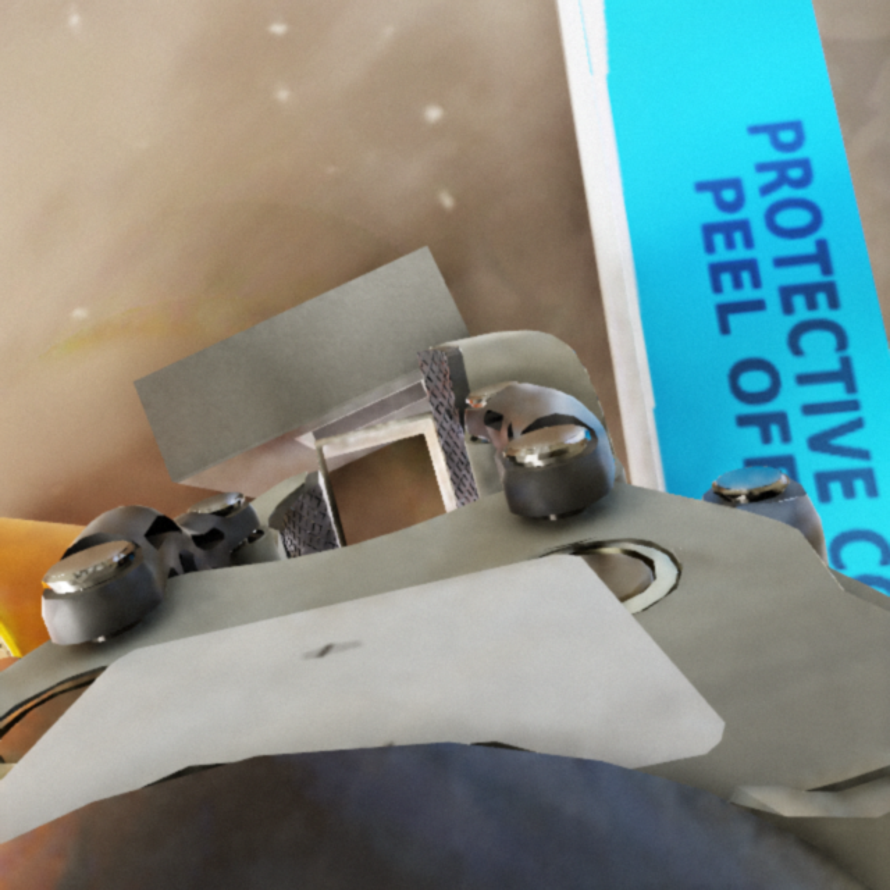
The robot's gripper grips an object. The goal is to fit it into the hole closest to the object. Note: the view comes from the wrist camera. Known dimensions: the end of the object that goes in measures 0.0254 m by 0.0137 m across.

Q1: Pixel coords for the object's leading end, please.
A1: (374, 432)
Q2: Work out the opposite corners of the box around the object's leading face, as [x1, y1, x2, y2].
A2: [313, 409, 435, 454]
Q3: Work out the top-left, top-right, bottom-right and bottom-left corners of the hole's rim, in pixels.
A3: (300, 437), (420, 381), (427, 396), (318, 447)
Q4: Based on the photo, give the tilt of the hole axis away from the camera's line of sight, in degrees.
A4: 76 degrees
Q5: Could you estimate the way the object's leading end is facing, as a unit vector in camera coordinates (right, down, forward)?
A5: [-0.28, -0.94, 0.17]
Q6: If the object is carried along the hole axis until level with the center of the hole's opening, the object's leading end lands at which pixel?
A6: (366, 415)
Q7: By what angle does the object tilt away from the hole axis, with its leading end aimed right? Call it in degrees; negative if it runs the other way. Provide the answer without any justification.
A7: 8
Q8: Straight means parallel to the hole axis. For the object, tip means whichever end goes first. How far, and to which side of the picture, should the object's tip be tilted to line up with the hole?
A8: 8° to the left
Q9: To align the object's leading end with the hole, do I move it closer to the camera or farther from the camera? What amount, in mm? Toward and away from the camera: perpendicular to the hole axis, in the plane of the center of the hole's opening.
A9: farther, 0.2 mm
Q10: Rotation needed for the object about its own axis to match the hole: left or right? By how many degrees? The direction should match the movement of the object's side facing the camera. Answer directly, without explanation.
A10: left, 12 degrees
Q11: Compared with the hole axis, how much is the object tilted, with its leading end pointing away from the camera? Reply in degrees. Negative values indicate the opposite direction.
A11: 0
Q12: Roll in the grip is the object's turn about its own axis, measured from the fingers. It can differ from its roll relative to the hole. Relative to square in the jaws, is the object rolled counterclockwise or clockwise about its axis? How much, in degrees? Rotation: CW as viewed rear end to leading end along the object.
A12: clockwise, 10 degrees
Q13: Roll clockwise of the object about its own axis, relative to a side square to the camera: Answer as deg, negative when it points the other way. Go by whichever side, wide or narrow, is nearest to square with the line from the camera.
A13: 5
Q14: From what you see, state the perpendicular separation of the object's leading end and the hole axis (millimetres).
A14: 0.2 mm
